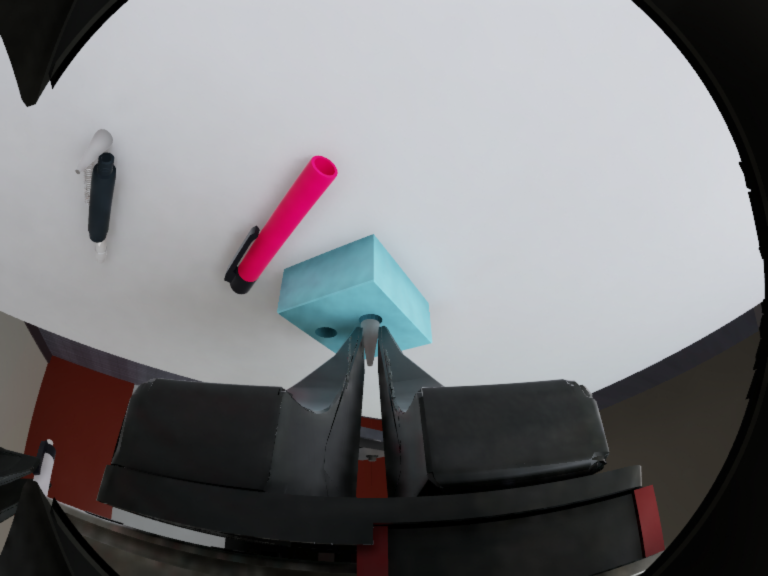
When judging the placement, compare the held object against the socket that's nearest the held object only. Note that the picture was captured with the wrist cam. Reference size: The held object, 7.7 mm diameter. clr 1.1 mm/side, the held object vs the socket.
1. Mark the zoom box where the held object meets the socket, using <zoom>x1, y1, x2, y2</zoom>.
<zoom>340, 290, 440, 390</zoom>
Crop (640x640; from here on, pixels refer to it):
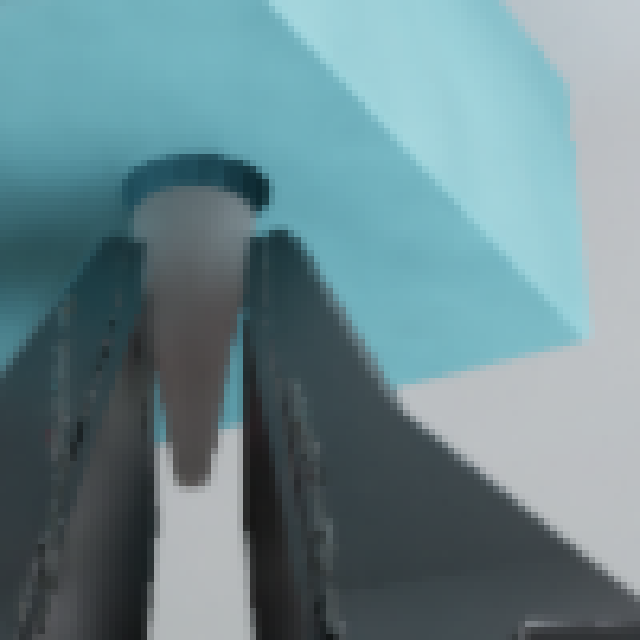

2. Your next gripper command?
Swing the held object's rear end 3° away from the viewer, pivoting on its leading end. Then push it straight in.
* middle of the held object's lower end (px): (193, 217)
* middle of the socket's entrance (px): (195, 192)
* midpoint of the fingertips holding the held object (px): (190, 213)
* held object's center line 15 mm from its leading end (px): (193, 424)
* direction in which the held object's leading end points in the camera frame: [-0.02, -0.79, 0.62]
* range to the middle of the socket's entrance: 15.7 cm
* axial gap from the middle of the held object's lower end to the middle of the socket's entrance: 1.9 mm
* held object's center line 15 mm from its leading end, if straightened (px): (194, 429)
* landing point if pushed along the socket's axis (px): (193, 193)
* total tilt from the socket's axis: 3°
